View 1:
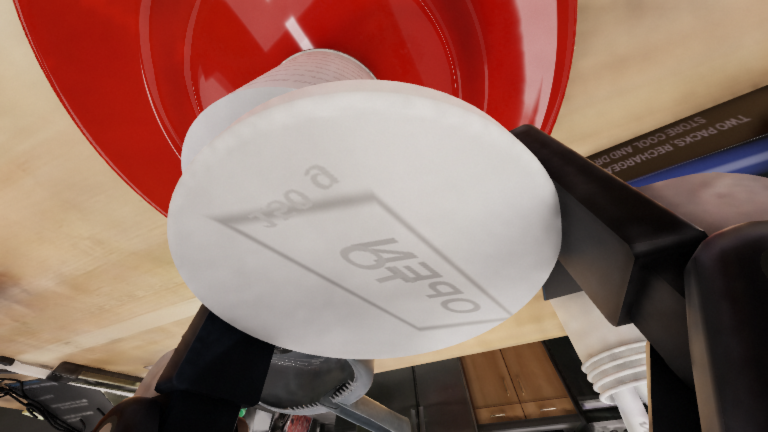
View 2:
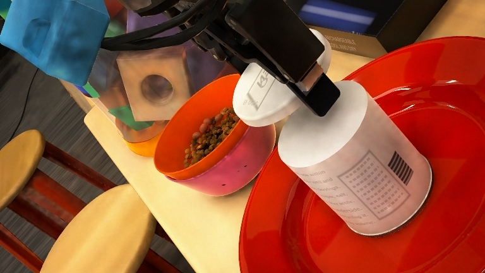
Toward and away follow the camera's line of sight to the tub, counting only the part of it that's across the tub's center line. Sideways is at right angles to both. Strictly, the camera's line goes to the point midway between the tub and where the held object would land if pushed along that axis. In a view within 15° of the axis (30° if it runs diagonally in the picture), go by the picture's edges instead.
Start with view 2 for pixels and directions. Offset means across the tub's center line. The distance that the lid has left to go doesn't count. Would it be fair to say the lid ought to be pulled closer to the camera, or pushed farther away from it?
pulled
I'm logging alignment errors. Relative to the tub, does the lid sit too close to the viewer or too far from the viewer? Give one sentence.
It sits too far from the viewer.
